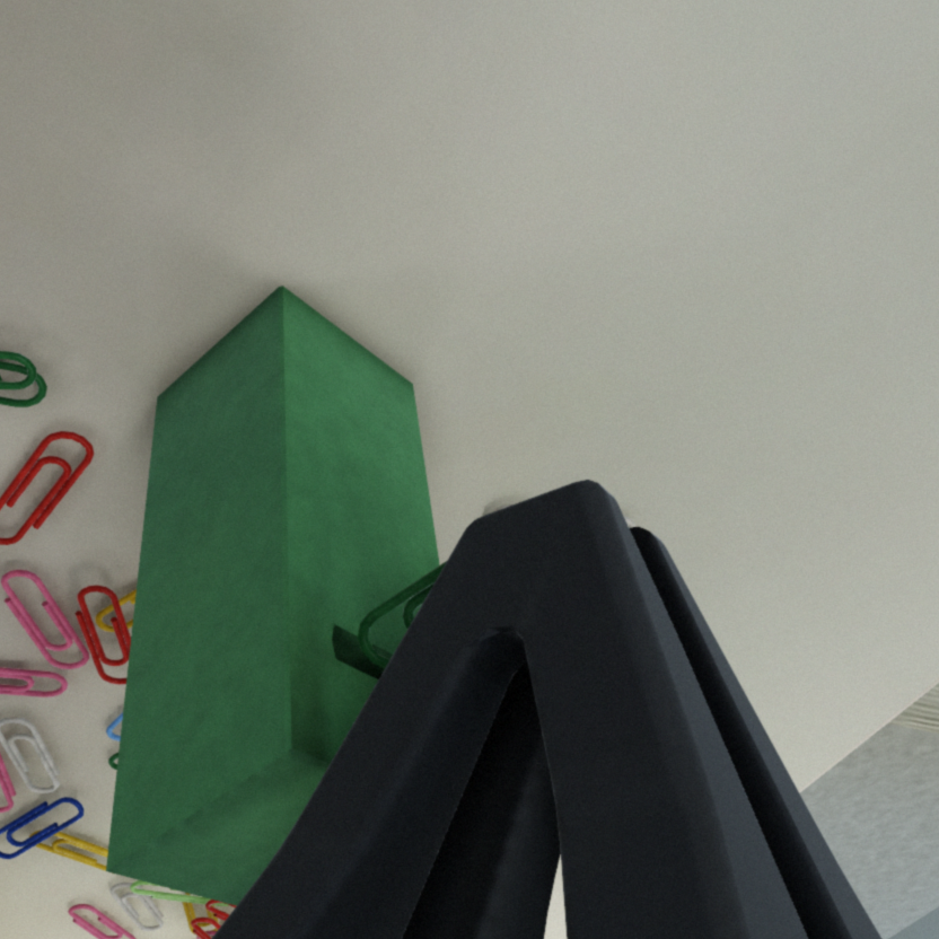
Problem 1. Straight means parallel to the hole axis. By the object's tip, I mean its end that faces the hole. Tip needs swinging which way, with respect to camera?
Away from the camera.
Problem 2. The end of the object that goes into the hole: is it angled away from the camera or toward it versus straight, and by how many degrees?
Toward the camera, 2.3°
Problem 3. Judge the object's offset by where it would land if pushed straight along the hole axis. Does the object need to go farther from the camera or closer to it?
Farther from the camera, by 4.0 mm.
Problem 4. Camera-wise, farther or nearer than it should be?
Nearer
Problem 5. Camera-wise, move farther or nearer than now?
Farther
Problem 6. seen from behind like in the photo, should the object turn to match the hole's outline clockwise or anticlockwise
anticlockwise
